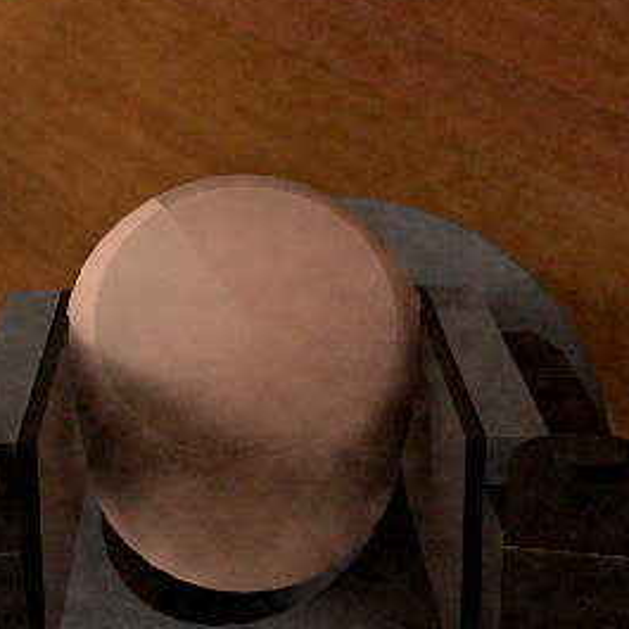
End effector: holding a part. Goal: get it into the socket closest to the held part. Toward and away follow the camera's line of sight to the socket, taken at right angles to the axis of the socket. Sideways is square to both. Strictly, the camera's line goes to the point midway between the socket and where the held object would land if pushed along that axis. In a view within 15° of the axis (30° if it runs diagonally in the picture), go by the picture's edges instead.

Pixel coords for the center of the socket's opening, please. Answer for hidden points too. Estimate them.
(243, 476)
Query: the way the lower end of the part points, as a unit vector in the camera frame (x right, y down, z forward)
[0.01, 0.57, 0.82]
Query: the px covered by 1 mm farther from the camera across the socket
7.4
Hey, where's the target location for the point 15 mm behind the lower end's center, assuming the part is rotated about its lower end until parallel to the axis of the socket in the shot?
(191, 356)
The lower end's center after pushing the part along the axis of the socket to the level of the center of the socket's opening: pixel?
(268, 473)
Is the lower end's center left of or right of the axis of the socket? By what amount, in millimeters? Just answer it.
2 mm right
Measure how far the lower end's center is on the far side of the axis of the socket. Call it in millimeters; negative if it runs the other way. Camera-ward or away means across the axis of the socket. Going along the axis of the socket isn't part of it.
-2
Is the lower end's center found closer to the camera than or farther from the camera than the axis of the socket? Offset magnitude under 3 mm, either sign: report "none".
none
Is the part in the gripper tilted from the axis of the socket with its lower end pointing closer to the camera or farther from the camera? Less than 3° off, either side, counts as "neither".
farther
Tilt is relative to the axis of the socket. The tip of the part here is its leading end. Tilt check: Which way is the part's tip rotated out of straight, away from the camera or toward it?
The tip is rotated 19° away from the camera.
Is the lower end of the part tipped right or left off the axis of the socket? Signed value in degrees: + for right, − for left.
-13
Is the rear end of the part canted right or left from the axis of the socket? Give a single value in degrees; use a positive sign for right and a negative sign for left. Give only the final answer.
13
